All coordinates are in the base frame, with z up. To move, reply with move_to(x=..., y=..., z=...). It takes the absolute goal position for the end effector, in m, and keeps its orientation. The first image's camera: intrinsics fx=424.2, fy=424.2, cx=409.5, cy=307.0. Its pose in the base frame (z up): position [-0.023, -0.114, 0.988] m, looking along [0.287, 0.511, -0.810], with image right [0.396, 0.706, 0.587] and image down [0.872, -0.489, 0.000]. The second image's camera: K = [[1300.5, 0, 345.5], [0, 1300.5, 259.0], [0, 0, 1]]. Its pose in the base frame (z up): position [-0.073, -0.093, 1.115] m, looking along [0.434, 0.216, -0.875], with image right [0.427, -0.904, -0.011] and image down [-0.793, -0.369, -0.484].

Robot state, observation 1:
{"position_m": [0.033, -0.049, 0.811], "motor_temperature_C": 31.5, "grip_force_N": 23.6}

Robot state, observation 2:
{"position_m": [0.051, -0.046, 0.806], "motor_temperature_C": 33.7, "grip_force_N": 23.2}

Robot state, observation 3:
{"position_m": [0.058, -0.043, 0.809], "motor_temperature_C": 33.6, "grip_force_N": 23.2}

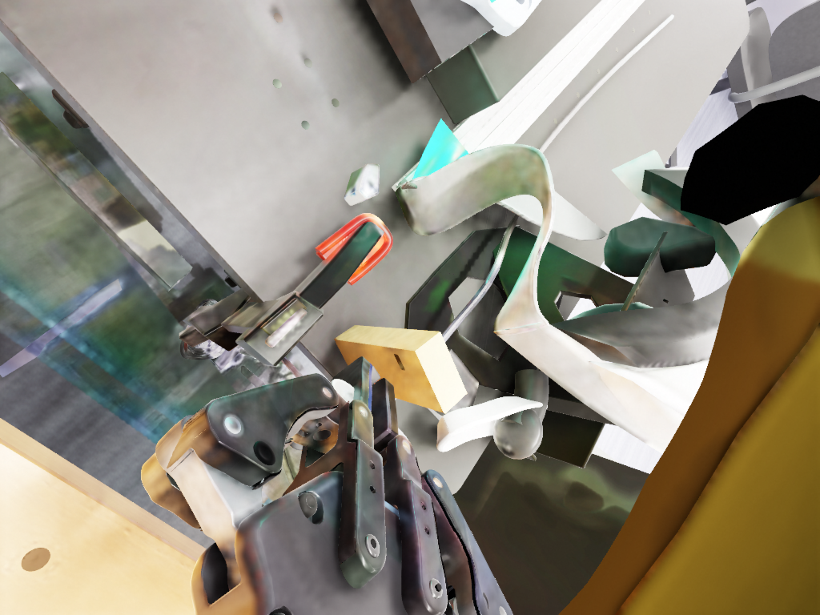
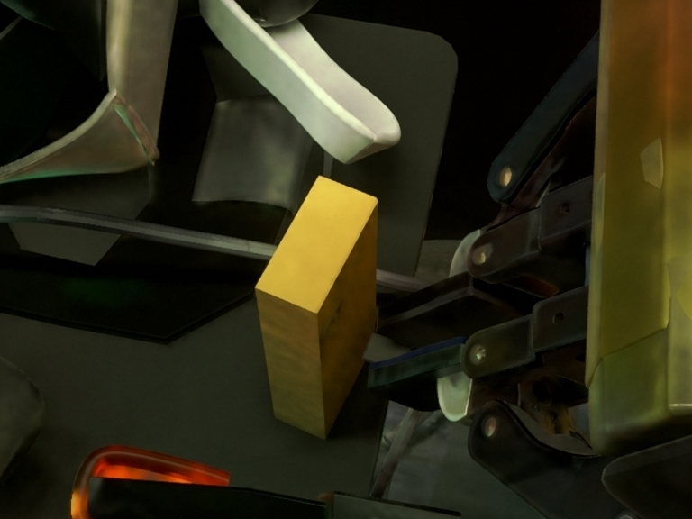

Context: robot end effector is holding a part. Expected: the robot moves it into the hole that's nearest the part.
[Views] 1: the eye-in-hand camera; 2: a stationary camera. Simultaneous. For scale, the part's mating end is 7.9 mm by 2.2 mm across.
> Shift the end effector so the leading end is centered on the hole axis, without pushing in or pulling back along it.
move_to(x=0.058, y=-0.043, z=0.818)

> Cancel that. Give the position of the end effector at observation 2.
[0.051, -0.046, 0.806]

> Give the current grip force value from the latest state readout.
23.2 N

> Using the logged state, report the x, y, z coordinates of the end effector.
[0.058, -0.043, 0.809]
